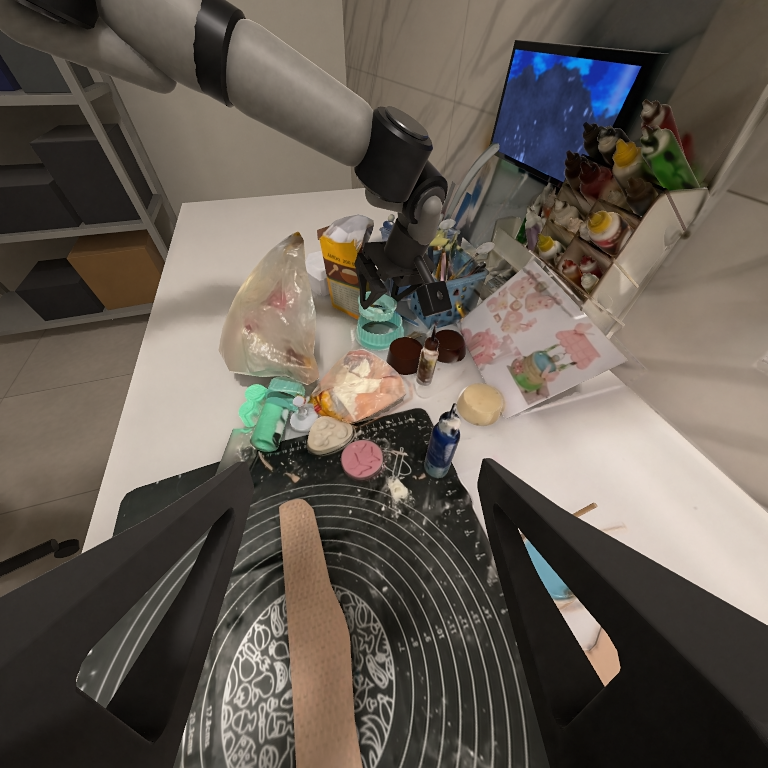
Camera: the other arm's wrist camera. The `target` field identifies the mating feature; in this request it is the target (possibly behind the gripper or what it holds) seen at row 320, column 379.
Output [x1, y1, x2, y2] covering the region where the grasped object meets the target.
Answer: [320, 270, 420, 370]
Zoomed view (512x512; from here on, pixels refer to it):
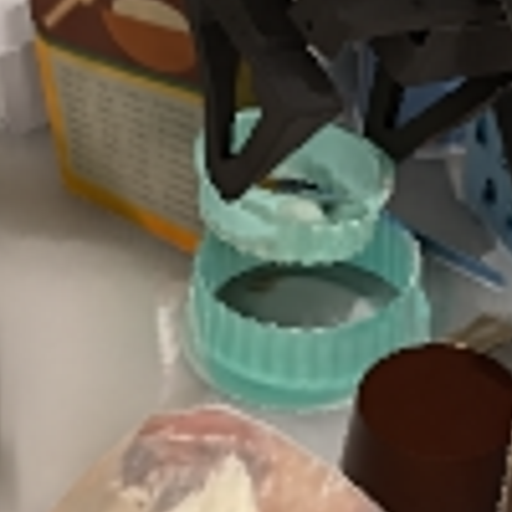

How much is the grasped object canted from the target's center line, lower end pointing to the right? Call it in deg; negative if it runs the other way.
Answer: -8

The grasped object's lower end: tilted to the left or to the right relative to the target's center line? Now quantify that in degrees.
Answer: 8° left

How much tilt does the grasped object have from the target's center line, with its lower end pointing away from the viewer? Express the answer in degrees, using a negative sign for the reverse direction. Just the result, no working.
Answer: -7

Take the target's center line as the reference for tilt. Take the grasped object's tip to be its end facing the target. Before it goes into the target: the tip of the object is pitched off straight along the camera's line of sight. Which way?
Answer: Toward the lens

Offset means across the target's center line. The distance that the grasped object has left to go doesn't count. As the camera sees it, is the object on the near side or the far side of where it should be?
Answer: the far side

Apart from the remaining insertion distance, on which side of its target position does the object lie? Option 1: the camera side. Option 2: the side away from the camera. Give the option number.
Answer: 2

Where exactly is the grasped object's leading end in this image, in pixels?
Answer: (286, 218)

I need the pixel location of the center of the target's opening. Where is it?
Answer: (306, 257)

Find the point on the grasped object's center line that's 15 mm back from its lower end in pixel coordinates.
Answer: (292, 179)

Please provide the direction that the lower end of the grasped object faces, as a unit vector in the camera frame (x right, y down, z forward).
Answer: [-0.16, 0.74, 0.66]

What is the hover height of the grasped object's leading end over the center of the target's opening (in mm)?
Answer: 9.3

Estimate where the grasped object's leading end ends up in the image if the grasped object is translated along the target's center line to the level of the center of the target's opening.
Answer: (286, 239)

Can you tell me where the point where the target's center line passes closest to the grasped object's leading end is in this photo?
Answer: (307, 236)

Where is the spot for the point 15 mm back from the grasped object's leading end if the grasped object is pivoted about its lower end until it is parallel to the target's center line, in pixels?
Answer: (286, 182)
